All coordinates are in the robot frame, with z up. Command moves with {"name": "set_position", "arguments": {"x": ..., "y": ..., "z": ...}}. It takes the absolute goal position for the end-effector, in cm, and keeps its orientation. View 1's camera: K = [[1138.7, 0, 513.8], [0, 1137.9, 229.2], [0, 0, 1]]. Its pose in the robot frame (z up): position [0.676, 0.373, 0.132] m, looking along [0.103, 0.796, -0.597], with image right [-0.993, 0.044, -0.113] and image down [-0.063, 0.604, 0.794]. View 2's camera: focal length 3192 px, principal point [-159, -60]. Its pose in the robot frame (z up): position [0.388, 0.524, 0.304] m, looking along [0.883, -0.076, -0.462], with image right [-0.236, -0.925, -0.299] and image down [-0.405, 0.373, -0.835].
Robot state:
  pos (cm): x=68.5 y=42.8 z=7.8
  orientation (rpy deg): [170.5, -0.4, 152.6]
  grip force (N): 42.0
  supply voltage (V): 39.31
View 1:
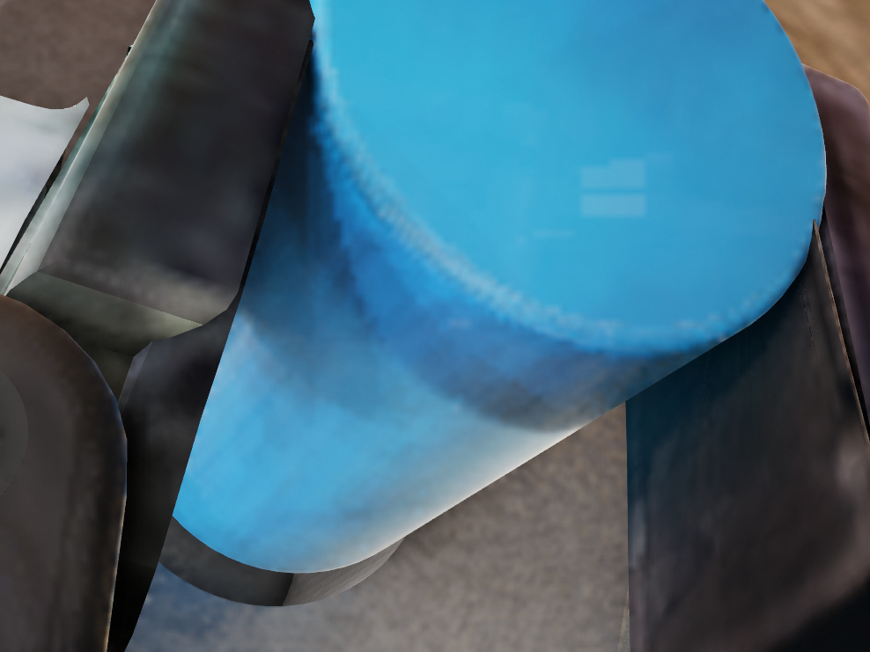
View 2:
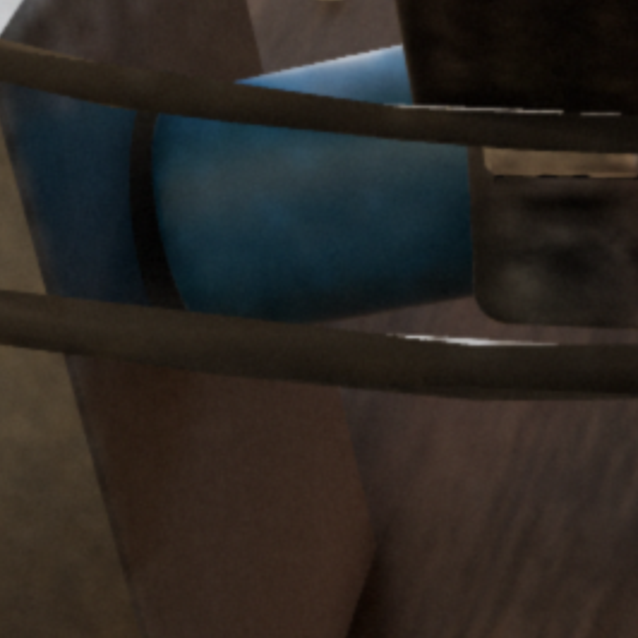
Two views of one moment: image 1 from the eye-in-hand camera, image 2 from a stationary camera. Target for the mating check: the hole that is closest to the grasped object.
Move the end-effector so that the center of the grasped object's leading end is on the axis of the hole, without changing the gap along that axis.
{"name": "set_position", "arguments": {"x": 68.6, "y": 42.7, "z": 8.0}}
